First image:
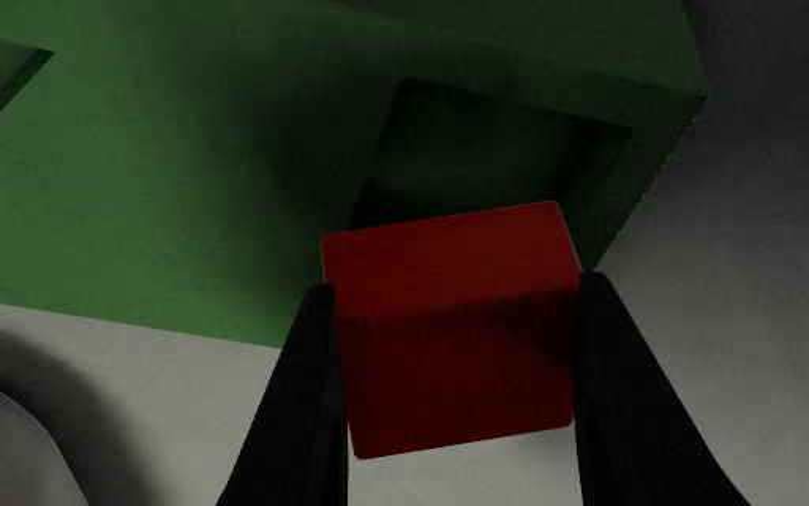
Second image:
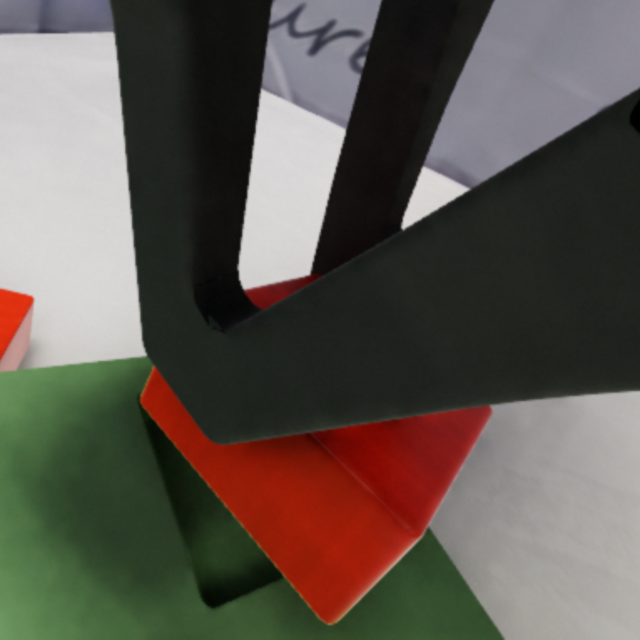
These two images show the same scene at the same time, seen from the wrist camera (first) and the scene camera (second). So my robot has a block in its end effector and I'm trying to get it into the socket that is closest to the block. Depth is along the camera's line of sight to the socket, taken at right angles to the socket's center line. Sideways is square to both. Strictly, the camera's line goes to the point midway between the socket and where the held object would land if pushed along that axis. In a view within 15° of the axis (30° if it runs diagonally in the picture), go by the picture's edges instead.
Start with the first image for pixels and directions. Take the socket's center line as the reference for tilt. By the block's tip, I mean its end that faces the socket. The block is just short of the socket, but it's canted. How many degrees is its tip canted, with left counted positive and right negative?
+8°
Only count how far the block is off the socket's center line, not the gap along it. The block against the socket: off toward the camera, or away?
away
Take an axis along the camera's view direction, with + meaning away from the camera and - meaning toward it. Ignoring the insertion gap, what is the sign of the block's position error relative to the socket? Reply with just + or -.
+
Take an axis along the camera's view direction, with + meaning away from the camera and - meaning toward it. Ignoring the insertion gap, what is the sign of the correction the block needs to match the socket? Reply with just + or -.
-
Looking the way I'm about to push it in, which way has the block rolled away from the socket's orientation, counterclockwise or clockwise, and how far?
Counterclockwise, 20°.
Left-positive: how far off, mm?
6.4 mm
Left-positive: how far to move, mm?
-6.4 mm
